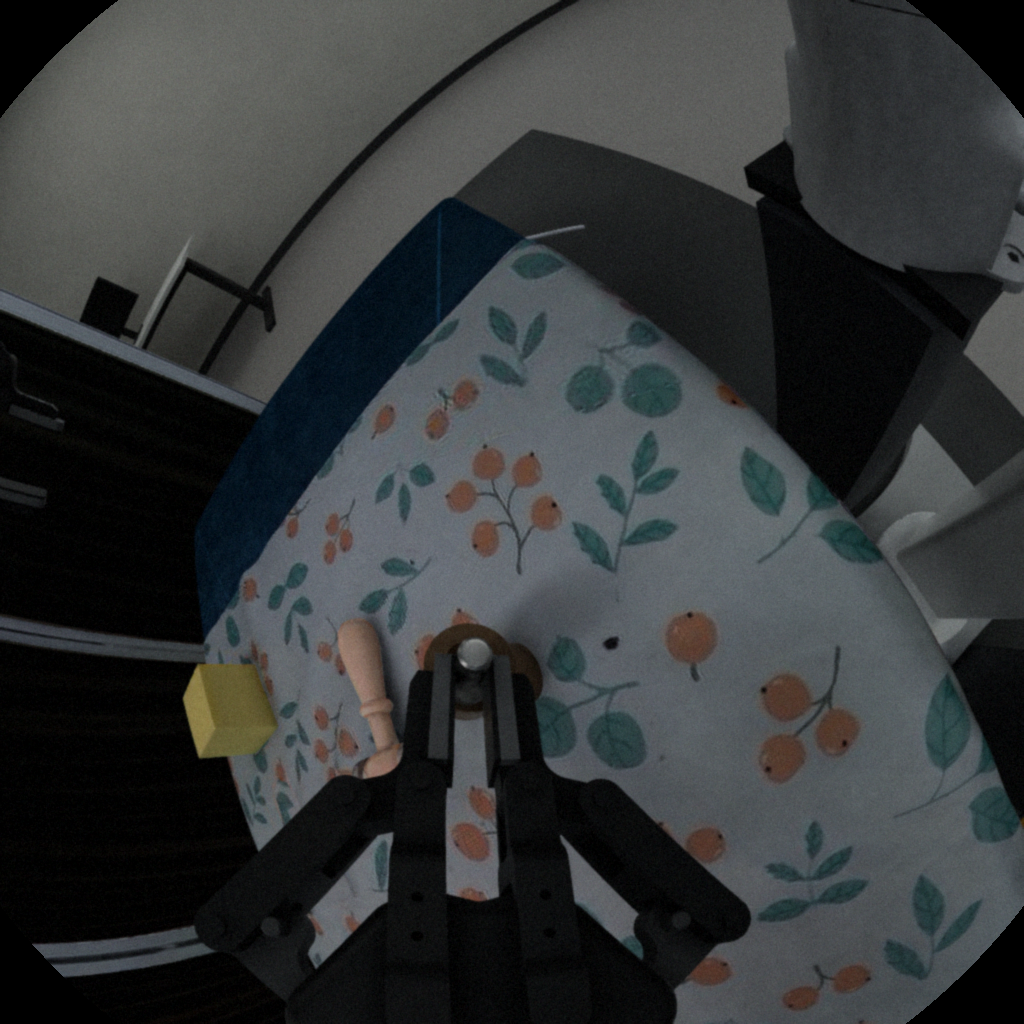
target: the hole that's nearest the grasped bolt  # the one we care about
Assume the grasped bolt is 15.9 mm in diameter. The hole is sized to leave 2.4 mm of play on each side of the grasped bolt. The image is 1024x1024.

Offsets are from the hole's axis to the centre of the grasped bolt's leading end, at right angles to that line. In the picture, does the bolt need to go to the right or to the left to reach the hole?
It needs to go to the right.
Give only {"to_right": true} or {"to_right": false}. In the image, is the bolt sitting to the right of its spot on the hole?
{"to_right": false}
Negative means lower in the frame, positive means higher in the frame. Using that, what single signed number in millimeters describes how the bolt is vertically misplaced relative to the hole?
-8 mm
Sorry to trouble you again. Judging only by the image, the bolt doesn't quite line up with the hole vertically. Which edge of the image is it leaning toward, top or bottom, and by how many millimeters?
Bottom, 8 mm
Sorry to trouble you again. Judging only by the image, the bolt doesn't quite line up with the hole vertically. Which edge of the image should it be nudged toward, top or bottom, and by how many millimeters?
Top, 8 mm
